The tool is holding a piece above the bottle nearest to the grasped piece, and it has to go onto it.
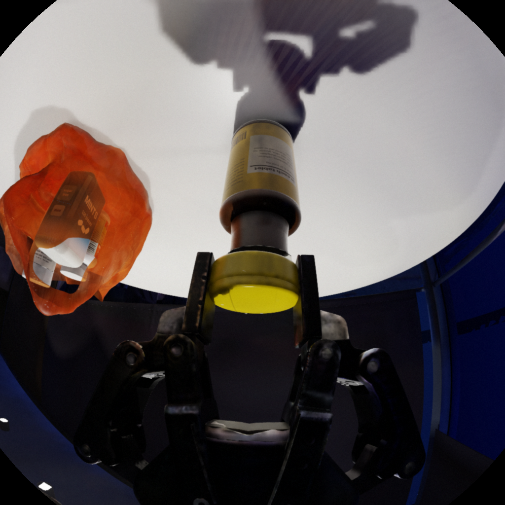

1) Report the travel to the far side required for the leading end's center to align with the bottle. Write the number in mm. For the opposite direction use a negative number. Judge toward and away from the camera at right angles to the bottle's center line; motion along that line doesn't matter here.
16.1

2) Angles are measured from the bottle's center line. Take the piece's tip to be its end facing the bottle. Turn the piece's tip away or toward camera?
toward

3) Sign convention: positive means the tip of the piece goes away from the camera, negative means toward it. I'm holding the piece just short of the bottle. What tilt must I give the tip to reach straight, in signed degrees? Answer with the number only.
-5

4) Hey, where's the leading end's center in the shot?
(254, 272)

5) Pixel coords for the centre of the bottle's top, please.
(258, 261)

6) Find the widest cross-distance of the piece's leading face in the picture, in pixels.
86 px

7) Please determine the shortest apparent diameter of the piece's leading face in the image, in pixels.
37 px

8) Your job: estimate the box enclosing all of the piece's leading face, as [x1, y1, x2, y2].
[211, 250, 298, 288]

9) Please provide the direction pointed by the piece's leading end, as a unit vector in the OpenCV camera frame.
[0.04, -0.86, 0.51]

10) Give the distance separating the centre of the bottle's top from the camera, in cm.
12.2 cm

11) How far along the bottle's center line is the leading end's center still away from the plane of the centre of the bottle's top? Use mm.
12.8 mm

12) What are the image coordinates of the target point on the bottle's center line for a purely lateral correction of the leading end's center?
(258, 283)

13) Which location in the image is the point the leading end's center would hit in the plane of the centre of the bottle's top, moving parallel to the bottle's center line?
(255, 247)
